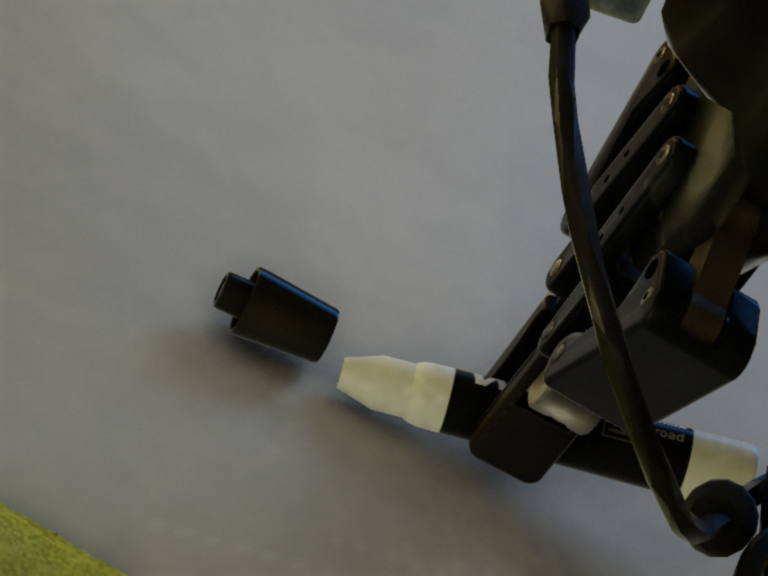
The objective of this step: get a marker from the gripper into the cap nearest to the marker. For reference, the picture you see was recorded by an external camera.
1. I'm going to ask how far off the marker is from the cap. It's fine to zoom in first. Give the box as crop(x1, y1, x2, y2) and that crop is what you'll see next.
crop(230, 270, 490, 530)
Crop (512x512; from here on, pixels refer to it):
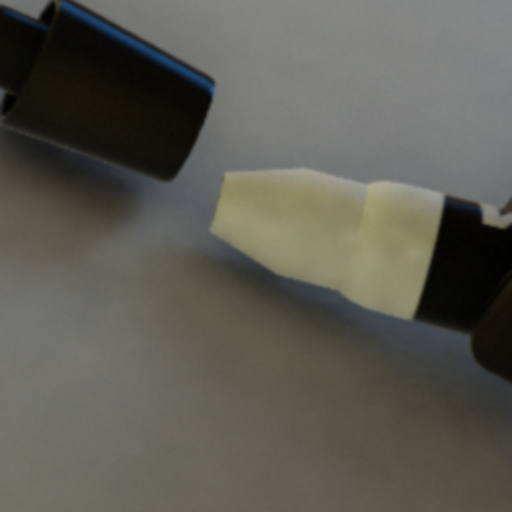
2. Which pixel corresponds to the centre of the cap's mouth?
(188, 130)
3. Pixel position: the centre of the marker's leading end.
(217, 201)
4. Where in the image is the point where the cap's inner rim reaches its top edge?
(211, 79)
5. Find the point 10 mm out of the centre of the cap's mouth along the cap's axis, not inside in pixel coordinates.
(256, 161)
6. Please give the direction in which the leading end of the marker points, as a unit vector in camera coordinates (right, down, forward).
[-0.97, -0.26, -0.03]
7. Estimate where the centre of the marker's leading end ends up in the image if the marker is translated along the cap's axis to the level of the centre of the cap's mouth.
(171, 181)
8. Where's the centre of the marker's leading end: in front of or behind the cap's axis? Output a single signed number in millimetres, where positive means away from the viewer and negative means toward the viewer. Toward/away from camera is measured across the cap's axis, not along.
-4
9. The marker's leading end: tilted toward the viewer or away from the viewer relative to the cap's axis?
Away
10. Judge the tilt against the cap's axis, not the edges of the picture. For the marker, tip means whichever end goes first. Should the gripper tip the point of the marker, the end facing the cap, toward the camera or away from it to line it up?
Toward the camera
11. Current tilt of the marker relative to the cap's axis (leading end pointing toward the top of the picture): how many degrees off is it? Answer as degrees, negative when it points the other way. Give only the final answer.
-9
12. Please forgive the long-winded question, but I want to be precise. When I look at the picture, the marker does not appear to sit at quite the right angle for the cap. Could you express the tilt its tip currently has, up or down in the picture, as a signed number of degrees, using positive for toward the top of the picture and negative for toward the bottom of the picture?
-9°
